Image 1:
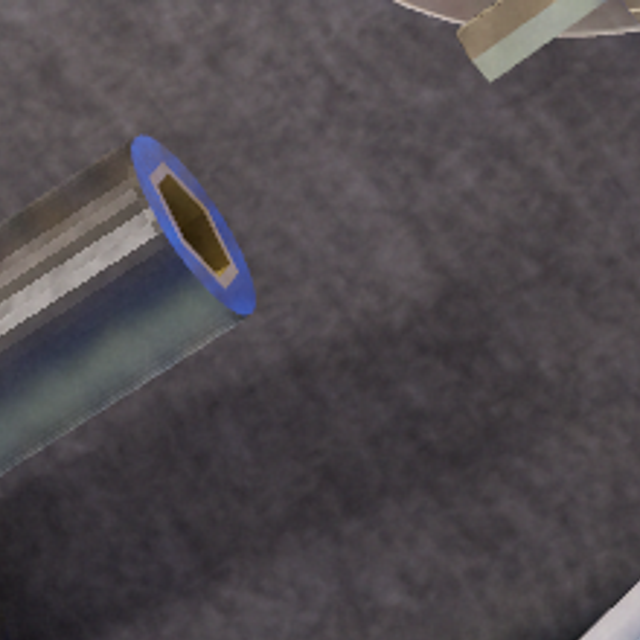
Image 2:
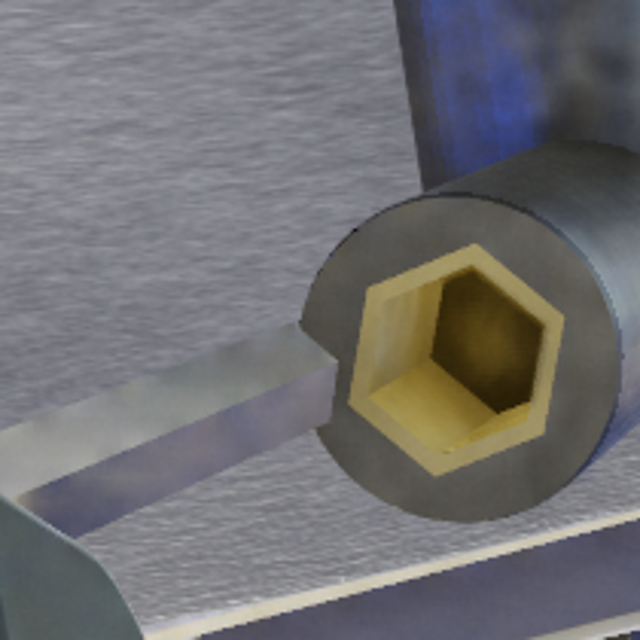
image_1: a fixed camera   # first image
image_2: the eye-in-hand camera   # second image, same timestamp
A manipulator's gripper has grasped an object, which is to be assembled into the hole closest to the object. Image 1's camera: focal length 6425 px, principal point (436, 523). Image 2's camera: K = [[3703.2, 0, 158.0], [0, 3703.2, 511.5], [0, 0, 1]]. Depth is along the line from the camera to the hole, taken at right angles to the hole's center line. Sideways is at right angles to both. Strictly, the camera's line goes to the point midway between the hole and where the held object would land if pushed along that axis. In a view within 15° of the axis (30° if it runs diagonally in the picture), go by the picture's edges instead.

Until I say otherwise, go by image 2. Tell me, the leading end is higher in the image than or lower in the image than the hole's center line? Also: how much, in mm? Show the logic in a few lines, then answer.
Leading end at (285, 381), hole at (455, 360)
Gap along the axis ≈ 26.3 mm
Pushed straight in, it lands at (421, 307)
Its miss has a component of 62.5 px up in the image
Scale that way ≈ 19.4 px/mm
Offset = 62.5 / 19.4 = 3.2 mm
Answer: Higher, 3.2 mm
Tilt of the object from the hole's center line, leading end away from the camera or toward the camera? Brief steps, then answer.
Leading end at (285, 381)
30 mm back along its center line: (19, 491)
If it were straight, that would be at (70, 497)
The difference has a component of 41.4 px away from the camera
At about 24.85 px/mm, that's 41.4 / 24.85 = 1.7 mm
Its back end leans asin(1.7 / 30) = 3° that way, so its leading end points toward the camera
Answer: Toward
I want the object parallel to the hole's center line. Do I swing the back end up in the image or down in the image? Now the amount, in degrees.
Down, 2°
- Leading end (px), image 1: (474, 55)
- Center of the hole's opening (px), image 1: (194, 225)
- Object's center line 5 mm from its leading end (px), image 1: (524, 20)
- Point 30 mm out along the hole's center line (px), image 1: (499, 28)
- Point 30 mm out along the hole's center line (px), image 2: (302, 455)
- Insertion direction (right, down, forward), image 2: [0.30, -0.18, 0.94]
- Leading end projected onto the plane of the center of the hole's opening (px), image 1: (207, 227)
